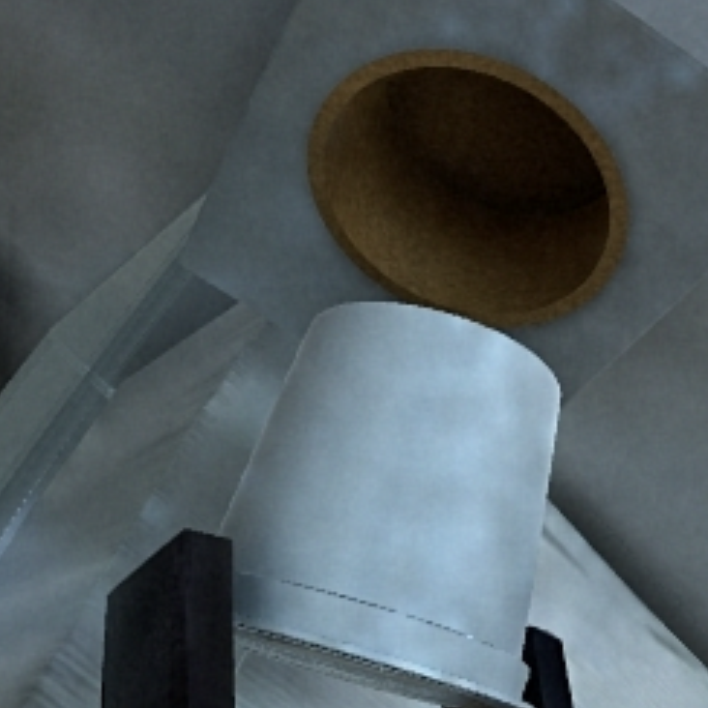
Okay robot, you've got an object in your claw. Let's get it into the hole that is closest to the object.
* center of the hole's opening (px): [461, 199]
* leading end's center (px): [435, 361]
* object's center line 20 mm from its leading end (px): [396, 494]
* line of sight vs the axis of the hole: 39 deg
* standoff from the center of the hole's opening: 17.9 mm
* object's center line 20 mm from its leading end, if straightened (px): [385, 466]
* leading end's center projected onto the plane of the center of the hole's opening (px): [472, 283]
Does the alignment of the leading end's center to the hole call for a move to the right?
no
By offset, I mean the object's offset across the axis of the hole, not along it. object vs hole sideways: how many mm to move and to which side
6.9 mm, left
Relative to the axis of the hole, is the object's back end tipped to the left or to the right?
right
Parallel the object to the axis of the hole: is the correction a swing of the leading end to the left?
no
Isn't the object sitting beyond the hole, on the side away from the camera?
Yes
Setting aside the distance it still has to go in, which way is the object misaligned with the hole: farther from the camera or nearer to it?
Farther
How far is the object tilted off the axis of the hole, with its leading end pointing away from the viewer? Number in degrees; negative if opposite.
-20
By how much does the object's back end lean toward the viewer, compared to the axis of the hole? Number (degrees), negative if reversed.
-20
